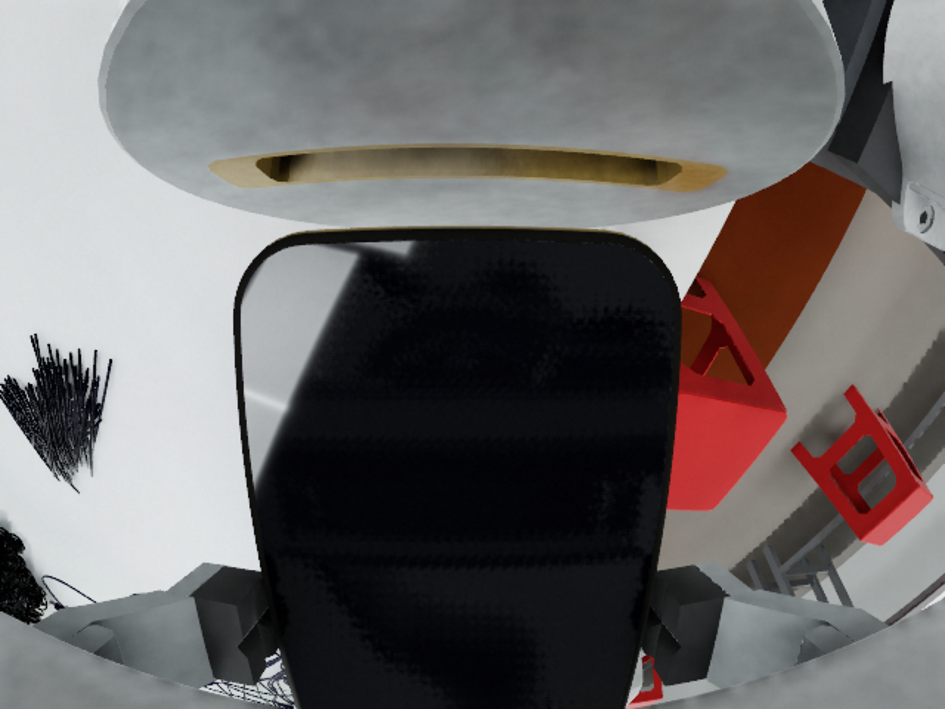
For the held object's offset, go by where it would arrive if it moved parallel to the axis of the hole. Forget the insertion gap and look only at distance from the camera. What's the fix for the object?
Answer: Move it away from the camera.
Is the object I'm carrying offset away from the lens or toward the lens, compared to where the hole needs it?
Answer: It's offset toward the lens.
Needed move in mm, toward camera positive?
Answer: -5.9 mm
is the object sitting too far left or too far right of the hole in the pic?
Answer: too far left
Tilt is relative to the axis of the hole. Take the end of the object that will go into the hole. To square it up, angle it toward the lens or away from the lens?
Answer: Away from the lens
